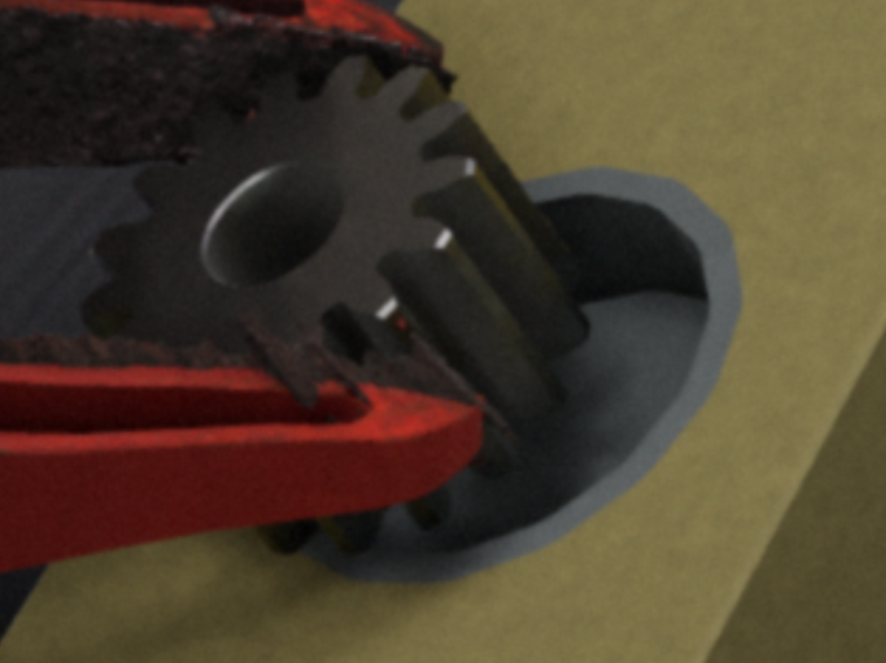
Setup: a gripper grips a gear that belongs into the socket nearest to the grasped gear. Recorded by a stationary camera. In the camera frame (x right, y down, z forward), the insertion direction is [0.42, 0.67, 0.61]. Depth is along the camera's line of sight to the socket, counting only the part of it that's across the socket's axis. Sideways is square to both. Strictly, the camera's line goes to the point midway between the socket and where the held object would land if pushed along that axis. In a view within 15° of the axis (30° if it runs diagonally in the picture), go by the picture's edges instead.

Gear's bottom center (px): (398, 385)
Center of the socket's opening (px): (500, 370)
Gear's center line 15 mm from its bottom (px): (325, 289)
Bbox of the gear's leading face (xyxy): [208, 217, 590, 559]
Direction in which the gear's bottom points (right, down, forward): [0.42, 0.65, 0.63]
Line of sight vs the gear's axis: 50.6°
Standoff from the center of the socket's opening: 1 mm
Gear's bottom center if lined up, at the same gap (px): (496, 365)
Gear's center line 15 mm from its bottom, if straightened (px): (324, 287)
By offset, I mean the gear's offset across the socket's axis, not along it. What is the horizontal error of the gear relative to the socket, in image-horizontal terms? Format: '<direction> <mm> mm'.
left 9 mm
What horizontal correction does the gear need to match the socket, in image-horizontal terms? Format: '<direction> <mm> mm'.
right 9 mm
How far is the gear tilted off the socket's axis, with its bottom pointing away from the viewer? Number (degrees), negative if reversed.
1.4
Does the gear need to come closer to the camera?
Yes.
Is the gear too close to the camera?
No.
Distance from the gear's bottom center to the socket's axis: 11 mm
